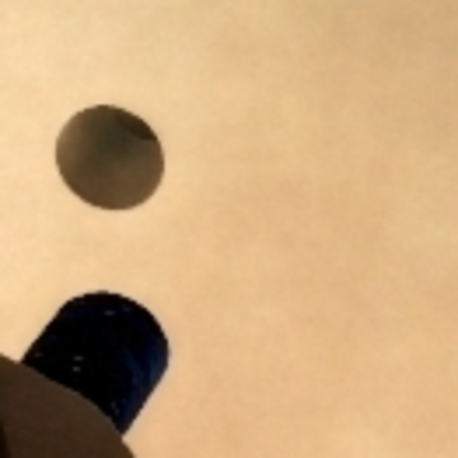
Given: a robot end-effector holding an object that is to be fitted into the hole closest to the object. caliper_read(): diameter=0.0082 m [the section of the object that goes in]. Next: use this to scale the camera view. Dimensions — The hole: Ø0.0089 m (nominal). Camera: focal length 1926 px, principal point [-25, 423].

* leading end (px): [110, 343]
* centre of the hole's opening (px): [108, 158]
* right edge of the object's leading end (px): [170, 356]
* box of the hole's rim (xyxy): [55, 106, 162, 209]
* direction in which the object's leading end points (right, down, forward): [0.38, -0.48, 0.79]
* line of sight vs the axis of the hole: 29 degrees
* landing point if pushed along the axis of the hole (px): [223, 152]
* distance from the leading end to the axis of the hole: 9.6 mm
